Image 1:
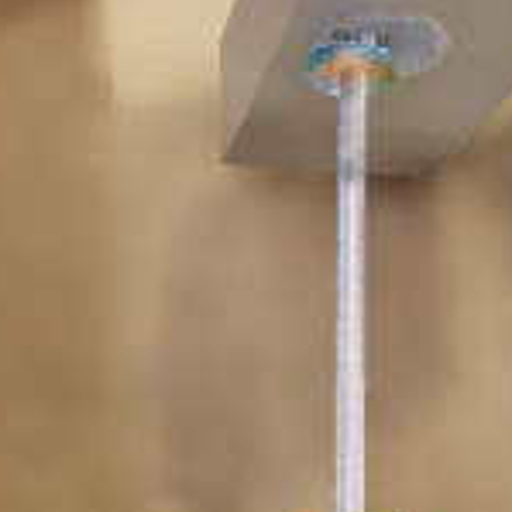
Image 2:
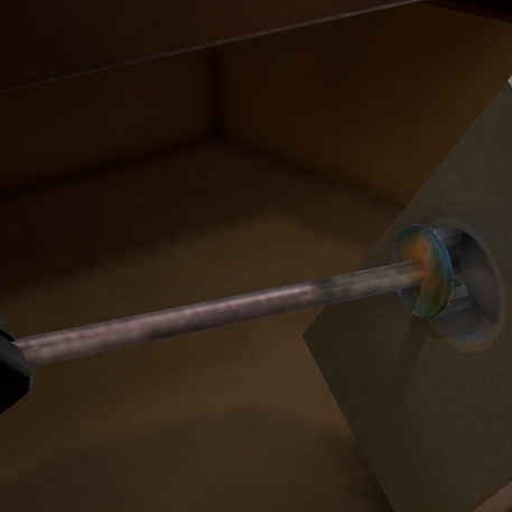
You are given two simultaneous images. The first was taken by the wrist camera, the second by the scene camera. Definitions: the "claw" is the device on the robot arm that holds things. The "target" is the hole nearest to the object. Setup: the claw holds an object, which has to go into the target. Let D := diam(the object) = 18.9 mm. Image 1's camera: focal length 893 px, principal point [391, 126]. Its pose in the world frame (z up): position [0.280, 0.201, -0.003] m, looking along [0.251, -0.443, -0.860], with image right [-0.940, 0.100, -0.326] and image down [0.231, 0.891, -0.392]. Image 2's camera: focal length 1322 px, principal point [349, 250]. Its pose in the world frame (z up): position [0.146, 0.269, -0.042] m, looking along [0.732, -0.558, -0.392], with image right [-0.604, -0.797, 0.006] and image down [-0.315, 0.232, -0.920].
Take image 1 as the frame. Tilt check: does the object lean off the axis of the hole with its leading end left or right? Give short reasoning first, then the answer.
Leading end at [352, 66]
50 mm back along its center line: [350, 310]
If it were straight, that would be at [375, 311]
The difference has a component of 24.4 px left
At about 5.76 px/mm, that's 24.4 / 5.76 = 4.2 mm
Its tail end leans asin(4.2 / 50) = 5° that way, so its leading end points right
Answer: right
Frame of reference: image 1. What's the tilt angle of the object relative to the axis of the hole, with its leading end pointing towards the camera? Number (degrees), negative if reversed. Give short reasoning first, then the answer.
If it were straight, the object would be seen about 60° from end-on
It's seen about 58° from end-on
Its tail end leans 60 - 58 = 2° closer to the camera, so its leading end points farther from the camera
Answer: -2
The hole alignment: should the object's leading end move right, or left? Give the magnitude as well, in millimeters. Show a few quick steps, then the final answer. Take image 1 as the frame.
Leading end at [352, 66], hole at [380, 49]
Gap along the axis ≈ 3.5 mm
Pushed straight in, it lands at [350, 51]
Its miss has a component of 30.2 px left
Scale that way ≈ 4.97 px/mm
Offset = 30.2 / 4.97 = 6.1 mm
Answer: right, 6.1 mm
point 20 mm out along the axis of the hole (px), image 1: [390, 137]
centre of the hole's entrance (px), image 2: [457, 285]
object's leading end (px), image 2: [425, 271]
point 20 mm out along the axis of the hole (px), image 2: [378, 311]
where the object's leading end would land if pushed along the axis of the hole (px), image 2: [438, 266]
